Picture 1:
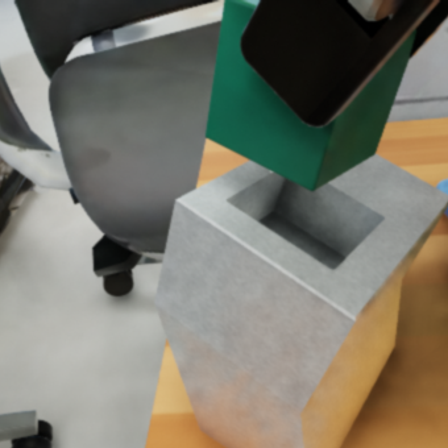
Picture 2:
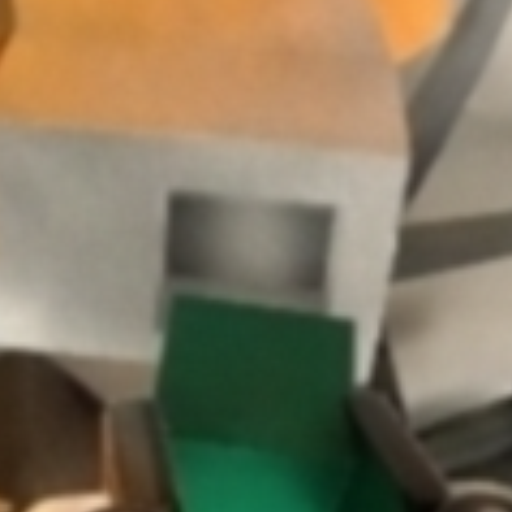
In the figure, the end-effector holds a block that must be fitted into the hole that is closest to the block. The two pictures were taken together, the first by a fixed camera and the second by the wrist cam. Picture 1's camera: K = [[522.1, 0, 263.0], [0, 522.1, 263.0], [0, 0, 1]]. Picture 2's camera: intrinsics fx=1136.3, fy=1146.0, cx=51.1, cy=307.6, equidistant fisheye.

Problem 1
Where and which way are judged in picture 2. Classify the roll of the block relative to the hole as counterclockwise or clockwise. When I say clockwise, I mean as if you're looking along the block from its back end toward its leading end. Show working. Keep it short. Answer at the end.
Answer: Across its leading end, its midline runs from (164,353) to (340,379)
Matched to the hole, that would run from (164,356) to (340,376)
So it's rolled about 3° clockwise
Final answer: clockwise
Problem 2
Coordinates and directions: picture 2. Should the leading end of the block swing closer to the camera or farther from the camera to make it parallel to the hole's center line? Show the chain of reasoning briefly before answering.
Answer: Leading end at (252,366)
20 mm back along its center line: (243,461)
If it were straight, that would be at (246,451)
The difference has a component of 10.5 px farther from the camera
At about 4.63 px/mm, that's 10.5 / 4.63 = 2.3 mm
Its back end leans asin(2.3 / 20) = 7° that way, so its leading end points closer to the camera
Final answer: farther
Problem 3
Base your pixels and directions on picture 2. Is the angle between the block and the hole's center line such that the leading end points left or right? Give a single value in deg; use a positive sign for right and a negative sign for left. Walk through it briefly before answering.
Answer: Leading end at (252,366)
20 mm back along its center line: (243,461)
If it were straight, that would be at (246,451)
The difference has a component of 2.1 px left
At about 6.48 px/mm, that's 2.1 / 6.48 = 0.3 mm
Its back end leans asin(0.3 / 20) = 1° that way, so its leading end points right
Final answer: 1
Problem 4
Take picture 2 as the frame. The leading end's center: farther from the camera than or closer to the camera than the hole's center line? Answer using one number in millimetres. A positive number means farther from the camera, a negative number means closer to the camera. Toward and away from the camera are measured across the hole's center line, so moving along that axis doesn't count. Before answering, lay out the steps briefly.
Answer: Picture 2: leading end at (252,366), hole at (245,272)
Picture 1: leading end at (293,147), hole at (309,209)
Let g be the gap along the axis, d the offset away from picture 2's camera, and s the offset to the right in picture 2
s ≈ 2.3 mm
In picture 2 it looks 15.3 mm out along the axis: 0.59 g + 0.81 d - 0.01 s = 15.3
In picture 1 it looks 11.8 mm out along the axis: 0.84 g + 0.14 d - 0.52 s = 11.8
Solving: g = 14.0 mm, d = 8.7 mm
Final answer: 8.7
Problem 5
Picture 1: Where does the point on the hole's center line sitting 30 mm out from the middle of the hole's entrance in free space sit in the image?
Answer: (356,97)
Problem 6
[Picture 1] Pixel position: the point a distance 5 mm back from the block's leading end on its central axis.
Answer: (298,126)
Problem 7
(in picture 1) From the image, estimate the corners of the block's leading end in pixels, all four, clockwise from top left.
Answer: (203,137), (278,111), (375,155), (312,193)
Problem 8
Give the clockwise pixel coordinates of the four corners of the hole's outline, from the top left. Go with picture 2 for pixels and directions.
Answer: (159,188), (347,206), (324,350), (152,332)
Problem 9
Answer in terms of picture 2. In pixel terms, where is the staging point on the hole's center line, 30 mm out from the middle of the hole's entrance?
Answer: (236,390)
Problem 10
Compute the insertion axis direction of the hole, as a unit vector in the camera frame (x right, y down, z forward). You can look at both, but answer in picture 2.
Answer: [0.18, -0.61, 0.77]
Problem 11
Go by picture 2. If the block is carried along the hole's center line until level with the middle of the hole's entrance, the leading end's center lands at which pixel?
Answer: (256,314)
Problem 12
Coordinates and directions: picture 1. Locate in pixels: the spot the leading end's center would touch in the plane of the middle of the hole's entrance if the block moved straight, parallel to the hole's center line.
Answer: (275,195)
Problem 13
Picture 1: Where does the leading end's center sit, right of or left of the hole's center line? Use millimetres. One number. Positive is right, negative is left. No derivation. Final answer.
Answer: -9.1
